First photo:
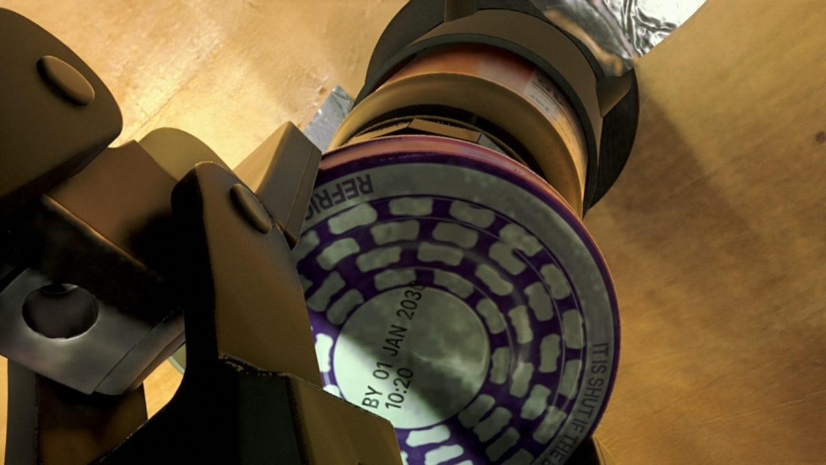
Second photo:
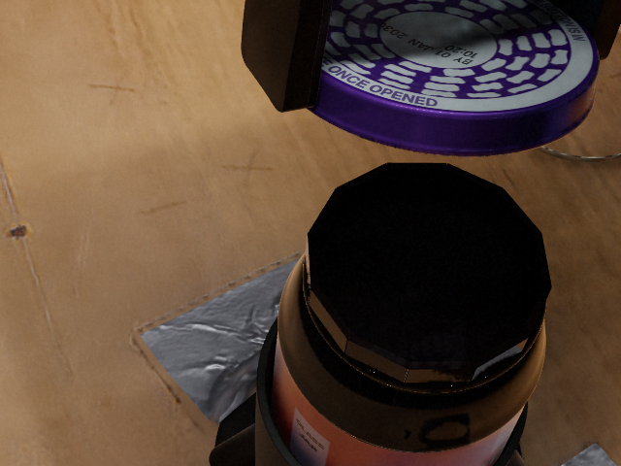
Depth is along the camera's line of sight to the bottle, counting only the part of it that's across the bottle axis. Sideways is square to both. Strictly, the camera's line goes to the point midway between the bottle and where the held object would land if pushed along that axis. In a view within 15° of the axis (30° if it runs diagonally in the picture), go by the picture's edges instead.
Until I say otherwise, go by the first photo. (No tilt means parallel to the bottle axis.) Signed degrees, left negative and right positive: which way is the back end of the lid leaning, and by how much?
+16°

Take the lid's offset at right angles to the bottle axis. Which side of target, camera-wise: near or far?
Near.

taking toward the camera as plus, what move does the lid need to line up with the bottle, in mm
-13.6 mm

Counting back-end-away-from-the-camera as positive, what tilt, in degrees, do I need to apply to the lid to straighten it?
13 degrees

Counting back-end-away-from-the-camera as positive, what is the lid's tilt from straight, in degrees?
-13 degrees

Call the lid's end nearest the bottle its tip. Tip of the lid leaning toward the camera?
No

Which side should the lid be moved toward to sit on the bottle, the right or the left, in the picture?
left

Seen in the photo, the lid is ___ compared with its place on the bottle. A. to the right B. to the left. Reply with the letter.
A

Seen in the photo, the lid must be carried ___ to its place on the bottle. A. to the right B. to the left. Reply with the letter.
B
